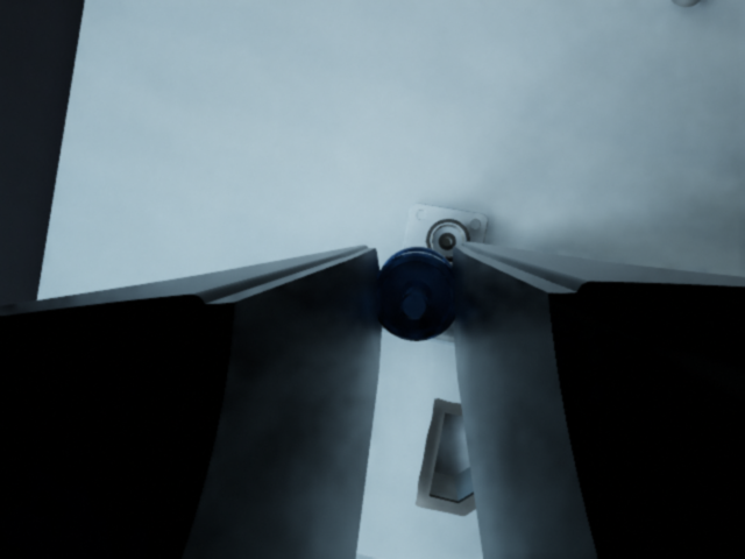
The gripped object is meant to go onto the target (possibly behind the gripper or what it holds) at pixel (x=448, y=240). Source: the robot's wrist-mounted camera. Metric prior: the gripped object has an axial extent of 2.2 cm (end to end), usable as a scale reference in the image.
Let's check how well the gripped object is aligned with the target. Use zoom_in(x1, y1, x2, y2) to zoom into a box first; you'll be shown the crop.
zoom_in(350, 200, 560, 410)
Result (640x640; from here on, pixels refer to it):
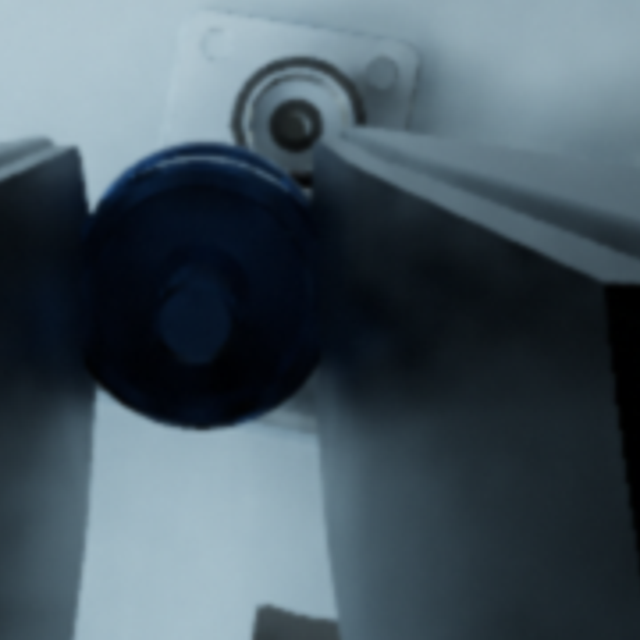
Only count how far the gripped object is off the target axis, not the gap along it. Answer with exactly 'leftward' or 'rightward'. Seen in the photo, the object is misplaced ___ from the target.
leftward
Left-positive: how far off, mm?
5.9 mm
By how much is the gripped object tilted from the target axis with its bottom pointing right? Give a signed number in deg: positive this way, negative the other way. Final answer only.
+1
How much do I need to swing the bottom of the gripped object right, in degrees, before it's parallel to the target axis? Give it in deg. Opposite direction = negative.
-1
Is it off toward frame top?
No
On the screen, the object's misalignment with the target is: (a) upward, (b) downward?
(b) downward
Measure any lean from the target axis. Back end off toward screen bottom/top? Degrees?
Toward screen bottom, 5°
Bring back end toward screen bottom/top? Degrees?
Toward screen top, 5°
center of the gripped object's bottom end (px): (204, 260)
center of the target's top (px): (298, 122)
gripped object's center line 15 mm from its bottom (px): (198, 299)
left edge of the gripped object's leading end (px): (86, 259)
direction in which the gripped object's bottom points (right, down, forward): [0.13, -0.10, 0.99]
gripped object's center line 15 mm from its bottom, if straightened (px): (203, 268)
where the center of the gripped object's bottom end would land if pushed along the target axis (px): (204, 257)
